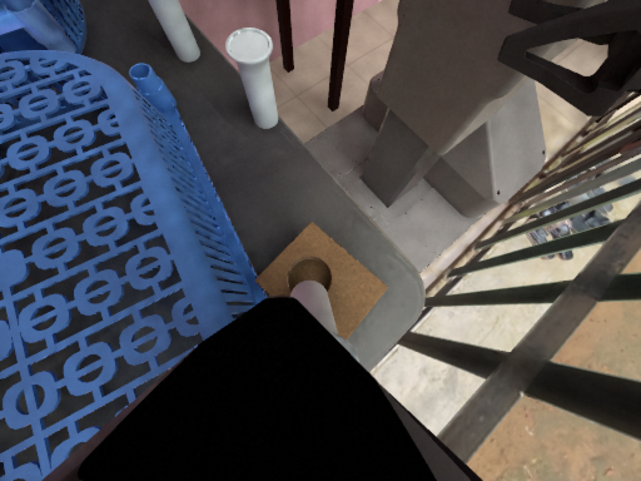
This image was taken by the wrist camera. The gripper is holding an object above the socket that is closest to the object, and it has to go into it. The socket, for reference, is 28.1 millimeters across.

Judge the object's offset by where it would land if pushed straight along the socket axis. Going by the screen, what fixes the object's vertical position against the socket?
Bring it higher
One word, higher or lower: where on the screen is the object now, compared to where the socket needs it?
lower
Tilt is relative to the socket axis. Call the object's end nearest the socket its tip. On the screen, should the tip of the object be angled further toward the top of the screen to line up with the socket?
No
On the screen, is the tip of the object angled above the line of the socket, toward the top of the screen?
Yes
